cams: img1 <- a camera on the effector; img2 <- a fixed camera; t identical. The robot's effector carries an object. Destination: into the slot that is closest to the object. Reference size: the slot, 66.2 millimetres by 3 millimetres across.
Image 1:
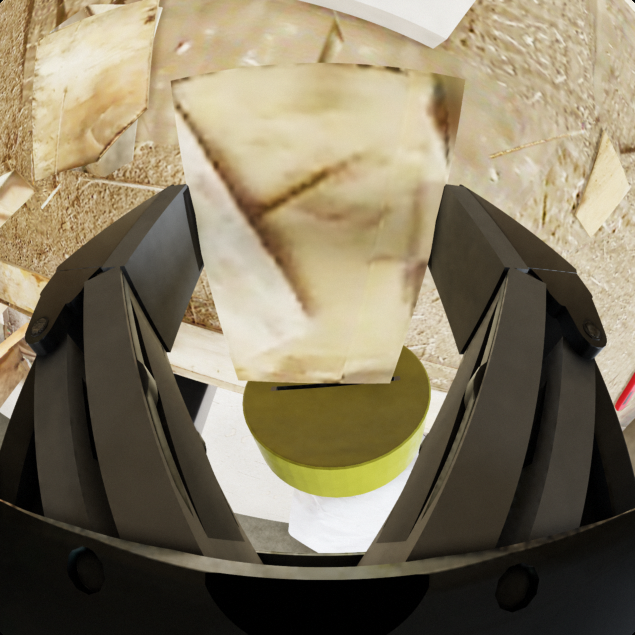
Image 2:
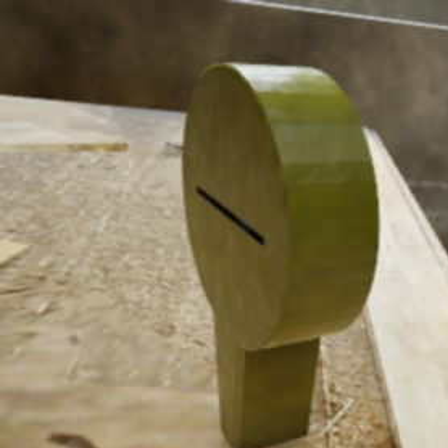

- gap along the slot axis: 36.9 mm

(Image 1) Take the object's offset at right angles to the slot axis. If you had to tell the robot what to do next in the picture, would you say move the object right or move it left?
I'd say move it right.

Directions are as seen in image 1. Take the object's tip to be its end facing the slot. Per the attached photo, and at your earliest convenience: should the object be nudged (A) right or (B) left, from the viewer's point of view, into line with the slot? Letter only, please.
A
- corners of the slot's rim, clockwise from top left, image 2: (196, 185), (263, 238), (263, 246), (196, 192)
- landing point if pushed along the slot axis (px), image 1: (324, 434)
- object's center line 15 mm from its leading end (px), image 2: (65, 125)
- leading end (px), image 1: (314, 381)
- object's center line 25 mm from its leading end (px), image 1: (315, 331)
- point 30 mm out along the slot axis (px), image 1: (329, 342)
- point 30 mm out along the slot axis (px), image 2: (143, 219)
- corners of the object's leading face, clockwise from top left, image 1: (239, 377), (389, 379), (390, 383), (238, 381)

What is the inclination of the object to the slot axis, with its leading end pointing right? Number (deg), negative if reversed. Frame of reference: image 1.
-8

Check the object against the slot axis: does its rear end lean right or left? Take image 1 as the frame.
right

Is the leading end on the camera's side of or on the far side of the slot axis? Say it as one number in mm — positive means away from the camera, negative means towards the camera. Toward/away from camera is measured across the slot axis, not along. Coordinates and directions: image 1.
-32.0

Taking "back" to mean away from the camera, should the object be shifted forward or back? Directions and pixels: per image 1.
back
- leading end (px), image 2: (119, 127)
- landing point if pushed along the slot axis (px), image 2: (232, 126)
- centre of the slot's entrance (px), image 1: (335, 384)
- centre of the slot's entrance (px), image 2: (227, 212)
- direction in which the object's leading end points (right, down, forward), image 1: [-0.02, 0.83, 0.56]
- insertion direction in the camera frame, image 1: [0.12, 0.82, 0.55]

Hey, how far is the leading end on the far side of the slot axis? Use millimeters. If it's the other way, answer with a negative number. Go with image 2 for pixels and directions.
-14.3
